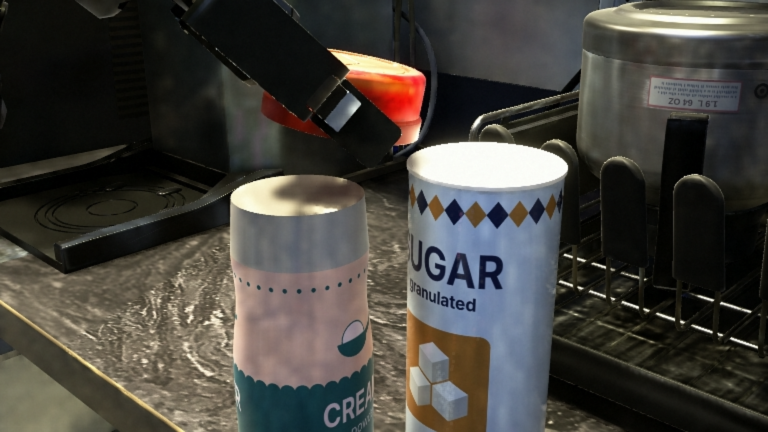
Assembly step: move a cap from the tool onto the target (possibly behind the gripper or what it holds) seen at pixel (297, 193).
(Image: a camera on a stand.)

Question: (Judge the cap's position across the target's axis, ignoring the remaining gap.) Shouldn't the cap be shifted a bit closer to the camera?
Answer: Yes
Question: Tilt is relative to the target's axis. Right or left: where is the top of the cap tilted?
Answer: right
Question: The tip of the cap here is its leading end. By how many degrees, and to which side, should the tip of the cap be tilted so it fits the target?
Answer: 10° to the right
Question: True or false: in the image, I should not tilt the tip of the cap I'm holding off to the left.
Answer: True
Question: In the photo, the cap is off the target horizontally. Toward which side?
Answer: The right side
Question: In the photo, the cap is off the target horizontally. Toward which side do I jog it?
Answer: The left side
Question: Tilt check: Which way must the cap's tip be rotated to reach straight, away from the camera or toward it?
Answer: The tip must be rotated 2° away from the camera.
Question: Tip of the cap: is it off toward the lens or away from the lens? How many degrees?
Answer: Toward the lens, 2°
